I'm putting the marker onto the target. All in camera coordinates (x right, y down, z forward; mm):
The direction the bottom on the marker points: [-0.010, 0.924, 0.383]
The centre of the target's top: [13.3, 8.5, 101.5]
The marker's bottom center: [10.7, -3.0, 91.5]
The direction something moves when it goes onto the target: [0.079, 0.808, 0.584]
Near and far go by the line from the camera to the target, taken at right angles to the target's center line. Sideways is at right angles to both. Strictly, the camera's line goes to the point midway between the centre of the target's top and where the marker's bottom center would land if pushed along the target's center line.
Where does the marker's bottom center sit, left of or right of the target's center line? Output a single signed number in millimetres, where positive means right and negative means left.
-1.3
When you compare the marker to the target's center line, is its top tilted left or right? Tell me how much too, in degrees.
4 degrees right
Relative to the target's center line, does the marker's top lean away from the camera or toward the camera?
away
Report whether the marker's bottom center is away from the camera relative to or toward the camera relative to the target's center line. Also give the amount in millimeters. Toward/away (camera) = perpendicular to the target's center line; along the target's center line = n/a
1.5 mm toward
